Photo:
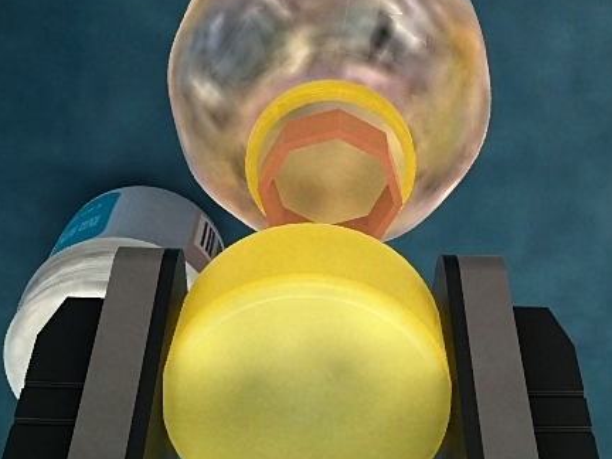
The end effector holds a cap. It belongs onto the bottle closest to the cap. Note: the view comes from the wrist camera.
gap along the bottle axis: 52.4 mm
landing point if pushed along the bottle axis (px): x=316, y=152
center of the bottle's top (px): x=330, y=197

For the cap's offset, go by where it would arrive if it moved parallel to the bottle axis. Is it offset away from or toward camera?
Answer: Toward
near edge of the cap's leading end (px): x=311, y=218
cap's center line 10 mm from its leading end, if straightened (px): x=308, y=390
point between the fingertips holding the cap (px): x=308, y=345
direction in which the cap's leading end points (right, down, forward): [-0.01, -0.37, 0.93]
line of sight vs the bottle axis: 25.8 degrees
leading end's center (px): x=310, y=335
